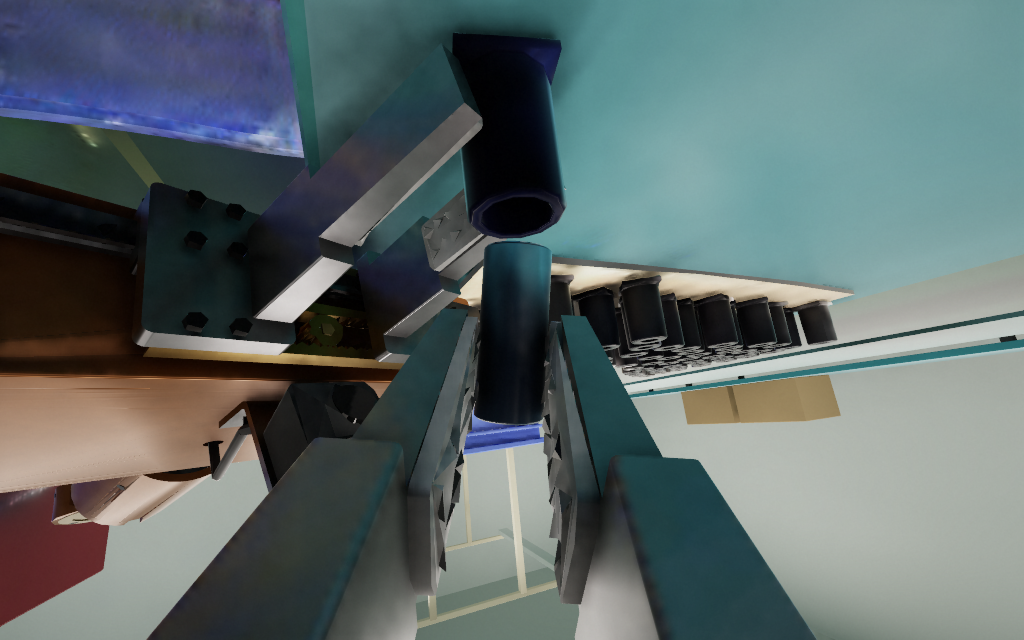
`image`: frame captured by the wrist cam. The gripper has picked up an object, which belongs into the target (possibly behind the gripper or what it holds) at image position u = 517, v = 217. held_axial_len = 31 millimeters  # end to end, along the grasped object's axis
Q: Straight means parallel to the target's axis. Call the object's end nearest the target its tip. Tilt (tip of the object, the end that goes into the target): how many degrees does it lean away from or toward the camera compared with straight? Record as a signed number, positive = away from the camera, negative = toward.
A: -10°
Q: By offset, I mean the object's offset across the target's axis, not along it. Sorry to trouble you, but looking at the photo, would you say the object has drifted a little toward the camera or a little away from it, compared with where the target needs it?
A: toward
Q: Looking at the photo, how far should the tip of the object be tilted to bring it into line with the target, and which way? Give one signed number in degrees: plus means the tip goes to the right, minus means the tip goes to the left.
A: -10°
